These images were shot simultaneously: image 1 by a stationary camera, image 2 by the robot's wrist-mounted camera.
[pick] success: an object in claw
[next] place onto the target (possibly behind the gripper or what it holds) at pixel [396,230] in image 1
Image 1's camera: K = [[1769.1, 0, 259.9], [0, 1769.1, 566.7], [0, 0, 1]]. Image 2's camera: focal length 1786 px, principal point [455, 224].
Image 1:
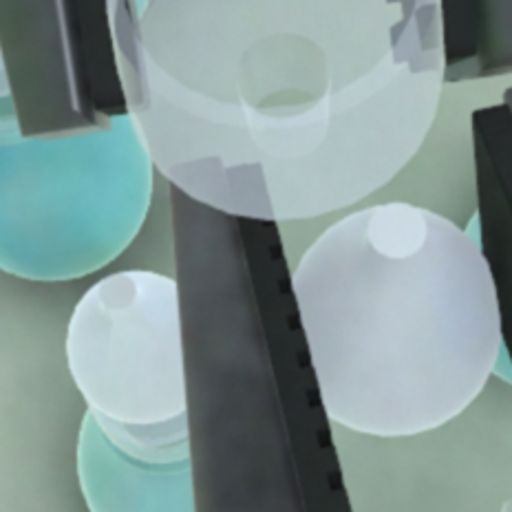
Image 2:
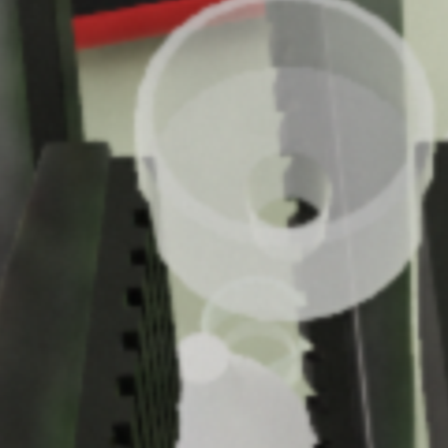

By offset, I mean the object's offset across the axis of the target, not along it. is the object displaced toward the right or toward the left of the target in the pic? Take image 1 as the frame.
toward the left
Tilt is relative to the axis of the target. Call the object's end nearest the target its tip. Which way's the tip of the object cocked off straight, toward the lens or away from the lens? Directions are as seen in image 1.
Toward
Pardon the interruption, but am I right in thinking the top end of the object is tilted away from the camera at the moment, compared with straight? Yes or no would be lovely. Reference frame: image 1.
Yes
